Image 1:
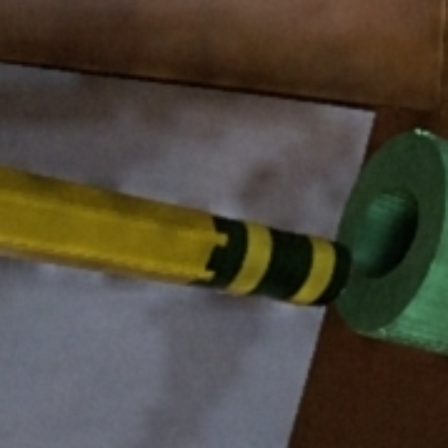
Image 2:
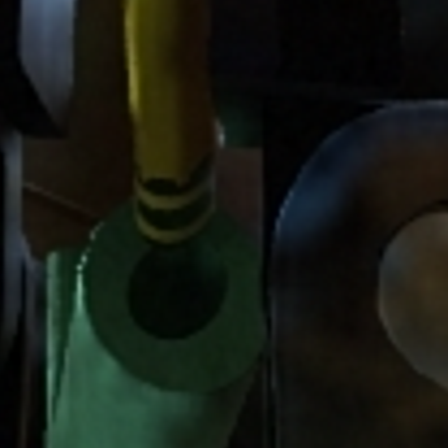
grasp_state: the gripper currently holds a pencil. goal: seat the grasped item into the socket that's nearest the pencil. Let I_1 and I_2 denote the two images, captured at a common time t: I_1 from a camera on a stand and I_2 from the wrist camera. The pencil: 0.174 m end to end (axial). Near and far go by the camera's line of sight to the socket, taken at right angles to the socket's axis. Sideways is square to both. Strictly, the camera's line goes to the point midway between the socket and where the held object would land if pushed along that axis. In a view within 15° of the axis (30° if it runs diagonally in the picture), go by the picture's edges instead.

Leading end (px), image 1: [337, 274]
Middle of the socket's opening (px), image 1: [384, 233]
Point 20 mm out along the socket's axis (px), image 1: [176, 167]
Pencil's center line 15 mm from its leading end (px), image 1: [192, 246]
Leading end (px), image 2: [179, 220]
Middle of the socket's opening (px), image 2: [177, 287]
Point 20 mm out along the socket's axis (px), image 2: [205, 186]
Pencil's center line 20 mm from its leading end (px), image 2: [175, 113]
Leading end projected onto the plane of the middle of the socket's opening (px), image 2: [176, 230]
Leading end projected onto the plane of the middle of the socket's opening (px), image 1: [356, 279]
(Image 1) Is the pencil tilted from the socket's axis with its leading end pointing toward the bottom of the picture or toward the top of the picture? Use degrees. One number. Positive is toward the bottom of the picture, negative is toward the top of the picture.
-4
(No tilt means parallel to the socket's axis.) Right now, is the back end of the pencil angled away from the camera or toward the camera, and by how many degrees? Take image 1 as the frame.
Toward the camera, 7 degrees
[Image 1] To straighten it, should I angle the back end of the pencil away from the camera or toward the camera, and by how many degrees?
Away from the camera, 7 degrees
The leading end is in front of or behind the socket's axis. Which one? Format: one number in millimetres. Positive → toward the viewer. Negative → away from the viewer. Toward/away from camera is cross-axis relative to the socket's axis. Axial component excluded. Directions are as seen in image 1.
-2.5
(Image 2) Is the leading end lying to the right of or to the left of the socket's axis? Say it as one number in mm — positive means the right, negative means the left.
-1.5
